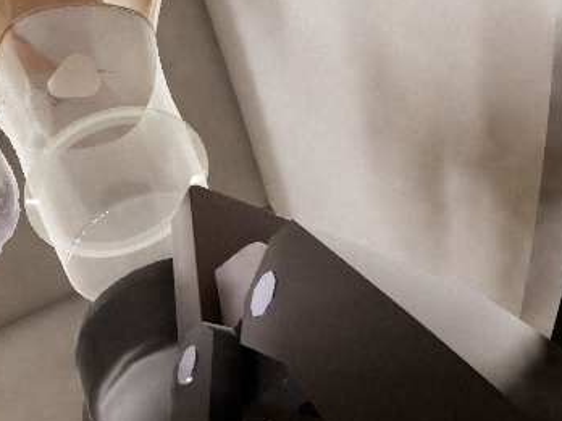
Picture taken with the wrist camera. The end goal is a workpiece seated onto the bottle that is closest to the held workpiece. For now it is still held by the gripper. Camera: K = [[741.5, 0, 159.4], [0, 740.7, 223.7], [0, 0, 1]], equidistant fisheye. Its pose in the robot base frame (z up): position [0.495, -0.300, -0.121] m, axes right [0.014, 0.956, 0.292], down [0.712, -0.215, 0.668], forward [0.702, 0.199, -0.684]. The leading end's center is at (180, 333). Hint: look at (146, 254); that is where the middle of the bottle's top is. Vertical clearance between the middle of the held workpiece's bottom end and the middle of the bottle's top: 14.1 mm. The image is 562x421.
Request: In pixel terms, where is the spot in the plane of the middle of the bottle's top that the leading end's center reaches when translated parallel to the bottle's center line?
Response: (158, 279)

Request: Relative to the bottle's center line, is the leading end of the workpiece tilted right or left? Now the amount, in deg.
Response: 4° right

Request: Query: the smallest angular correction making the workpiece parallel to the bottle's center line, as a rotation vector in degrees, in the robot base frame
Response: [-5, 5, 0]

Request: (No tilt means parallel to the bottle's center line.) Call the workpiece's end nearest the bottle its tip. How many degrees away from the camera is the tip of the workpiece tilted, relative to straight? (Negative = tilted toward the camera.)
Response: 6°

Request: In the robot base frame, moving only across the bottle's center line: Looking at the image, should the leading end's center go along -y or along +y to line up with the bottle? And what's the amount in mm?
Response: 2.3 mm -y

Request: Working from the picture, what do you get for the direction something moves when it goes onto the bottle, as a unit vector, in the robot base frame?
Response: [0.00, 0.00, -1.00]

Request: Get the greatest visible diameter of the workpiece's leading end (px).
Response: 214

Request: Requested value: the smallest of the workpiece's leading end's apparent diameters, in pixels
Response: 140

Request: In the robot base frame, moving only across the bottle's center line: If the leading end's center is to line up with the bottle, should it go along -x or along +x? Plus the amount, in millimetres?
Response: 7.9 mm -x

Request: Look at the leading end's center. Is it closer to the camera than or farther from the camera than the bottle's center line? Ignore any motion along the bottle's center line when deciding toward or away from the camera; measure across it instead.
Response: Farther

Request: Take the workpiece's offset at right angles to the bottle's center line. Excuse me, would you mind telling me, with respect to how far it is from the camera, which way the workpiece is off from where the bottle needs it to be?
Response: Too far from the camera

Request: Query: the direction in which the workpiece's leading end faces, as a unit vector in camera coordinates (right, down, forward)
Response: [-0.20, -0.62, 0.76]
